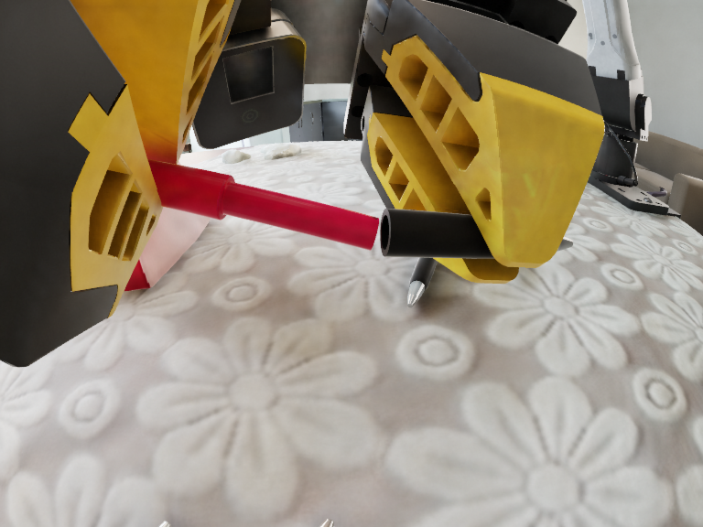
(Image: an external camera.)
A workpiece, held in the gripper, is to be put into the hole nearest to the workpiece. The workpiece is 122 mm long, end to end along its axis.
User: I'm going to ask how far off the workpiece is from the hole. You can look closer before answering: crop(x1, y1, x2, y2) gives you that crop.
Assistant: crop(250, 150, 400, 300)
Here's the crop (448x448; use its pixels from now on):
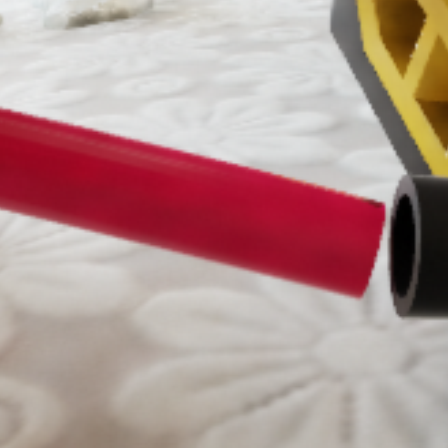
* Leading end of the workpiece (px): [372, 251]
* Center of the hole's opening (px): [403, 246]
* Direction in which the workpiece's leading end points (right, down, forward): [0.97, 0.24, 0.07]
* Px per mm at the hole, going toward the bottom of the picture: 13.6
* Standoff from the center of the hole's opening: 2 mm
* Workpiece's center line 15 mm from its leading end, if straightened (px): [171, 245]
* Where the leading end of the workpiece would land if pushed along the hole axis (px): [396, 252]
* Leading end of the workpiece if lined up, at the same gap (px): [377, 245]

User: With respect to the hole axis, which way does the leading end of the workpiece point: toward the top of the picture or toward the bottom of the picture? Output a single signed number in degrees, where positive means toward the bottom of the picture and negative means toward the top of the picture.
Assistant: 13

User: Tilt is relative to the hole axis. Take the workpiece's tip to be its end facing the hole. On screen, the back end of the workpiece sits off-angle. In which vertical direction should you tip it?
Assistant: Down

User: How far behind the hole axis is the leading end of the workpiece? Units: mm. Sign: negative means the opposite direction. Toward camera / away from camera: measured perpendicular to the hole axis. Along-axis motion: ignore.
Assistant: 2

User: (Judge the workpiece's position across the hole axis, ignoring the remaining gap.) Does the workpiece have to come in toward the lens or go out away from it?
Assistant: in

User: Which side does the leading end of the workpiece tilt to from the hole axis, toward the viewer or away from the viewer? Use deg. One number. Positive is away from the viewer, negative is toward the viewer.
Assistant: -4

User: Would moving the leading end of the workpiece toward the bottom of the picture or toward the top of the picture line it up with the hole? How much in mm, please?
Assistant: 0 mm
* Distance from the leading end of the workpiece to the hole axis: 2 mm
